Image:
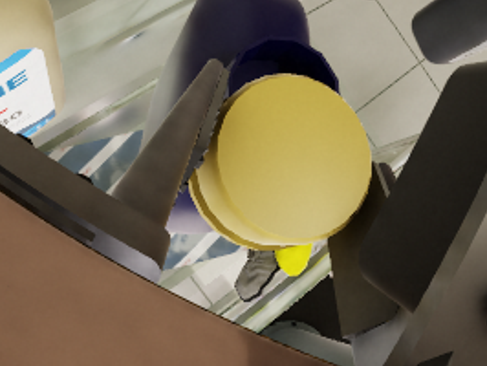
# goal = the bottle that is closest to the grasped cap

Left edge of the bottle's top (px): [227, 83]
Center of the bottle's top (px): [286, 92]
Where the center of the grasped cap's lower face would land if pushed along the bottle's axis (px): [253, 175]
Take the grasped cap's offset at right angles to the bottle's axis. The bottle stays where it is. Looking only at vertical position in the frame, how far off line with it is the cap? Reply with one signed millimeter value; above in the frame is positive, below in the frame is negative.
-27.8 mm
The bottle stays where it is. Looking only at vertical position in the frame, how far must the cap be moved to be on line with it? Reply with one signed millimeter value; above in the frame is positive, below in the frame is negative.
+27.8 mm
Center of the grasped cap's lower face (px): [265, 170]
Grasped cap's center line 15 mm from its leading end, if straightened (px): [284, 162]
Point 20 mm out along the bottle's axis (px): [311, 73]
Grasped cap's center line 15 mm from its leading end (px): [284, 162]
